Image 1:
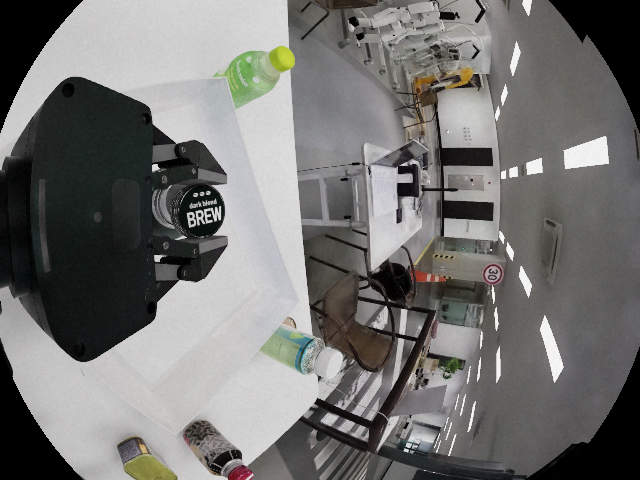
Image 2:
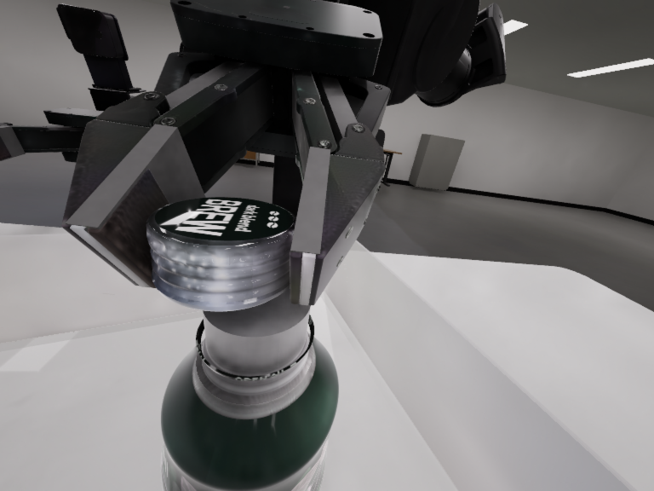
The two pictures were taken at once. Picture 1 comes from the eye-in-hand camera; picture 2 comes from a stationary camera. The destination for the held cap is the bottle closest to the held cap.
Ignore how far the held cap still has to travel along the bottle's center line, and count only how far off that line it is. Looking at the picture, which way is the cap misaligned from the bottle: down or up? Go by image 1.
Down
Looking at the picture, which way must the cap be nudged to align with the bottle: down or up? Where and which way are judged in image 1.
Up
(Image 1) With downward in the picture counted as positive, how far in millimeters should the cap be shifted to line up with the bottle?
-8.1 mm
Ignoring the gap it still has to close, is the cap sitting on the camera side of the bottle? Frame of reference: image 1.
No
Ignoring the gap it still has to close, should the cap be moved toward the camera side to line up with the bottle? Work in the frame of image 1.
Yes
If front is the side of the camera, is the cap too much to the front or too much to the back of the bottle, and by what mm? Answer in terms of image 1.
Too much to the back, 1.2 mm.
